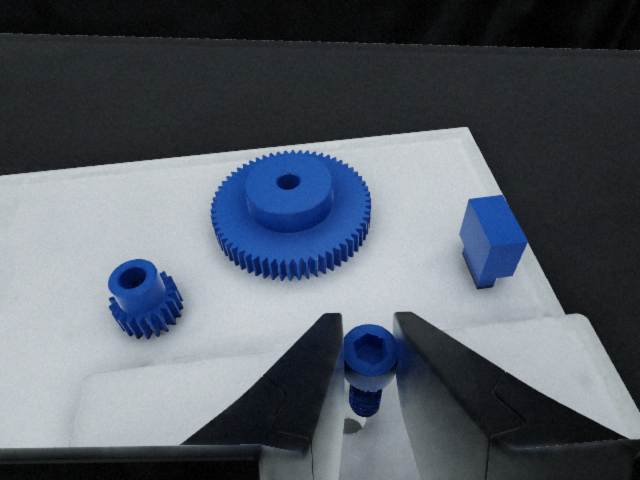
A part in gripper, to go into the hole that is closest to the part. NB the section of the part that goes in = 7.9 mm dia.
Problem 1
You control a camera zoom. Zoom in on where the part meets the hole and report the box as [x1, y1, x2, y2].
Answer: [300, 320, 450, 470]
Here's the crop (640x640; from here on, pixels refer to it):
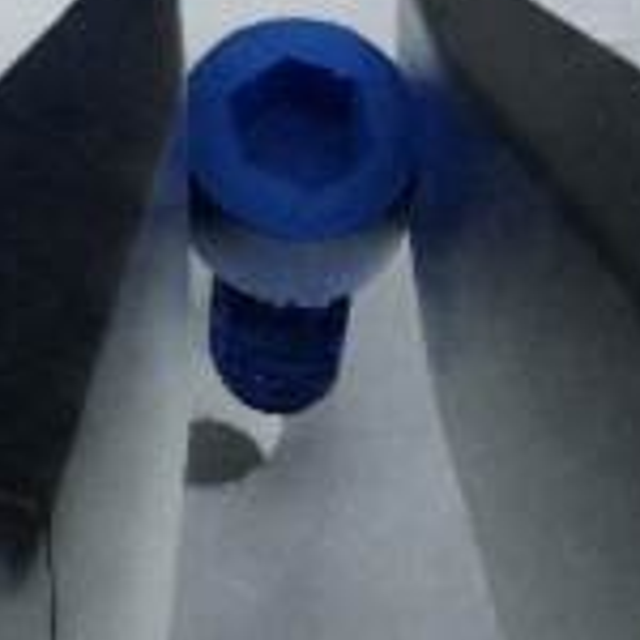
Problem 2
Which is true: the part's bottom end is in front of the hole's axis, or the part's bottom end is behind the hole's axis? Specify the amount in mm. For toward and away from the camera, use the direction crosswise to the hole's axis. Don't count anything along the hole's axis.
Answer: Behind, 1 mm
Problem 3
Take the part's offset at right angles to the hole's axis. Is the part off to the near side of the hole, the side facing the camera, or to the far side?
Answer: far
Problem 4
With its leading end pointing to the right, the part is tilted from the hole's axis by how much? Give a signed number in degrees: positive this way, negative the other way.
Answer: -1
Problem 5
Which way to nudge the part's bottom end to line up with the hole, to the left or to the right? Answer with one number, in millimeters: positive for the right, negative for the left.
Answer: -4
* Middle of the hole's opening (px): (208, 411)
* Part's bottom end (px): (275, 349)
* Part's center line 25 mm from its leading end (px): (296, 148)
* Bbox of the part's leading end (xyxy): [208, 286, 342, 415]
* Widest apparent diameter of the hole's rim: 146 px
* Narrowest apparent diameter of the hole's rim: 141 px
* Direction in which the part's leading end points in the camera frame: [0.03, 0.66, 0.75]
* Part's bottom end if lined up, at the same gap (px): (208, 362)
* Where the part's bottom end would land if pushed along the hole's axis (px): (271, 399)
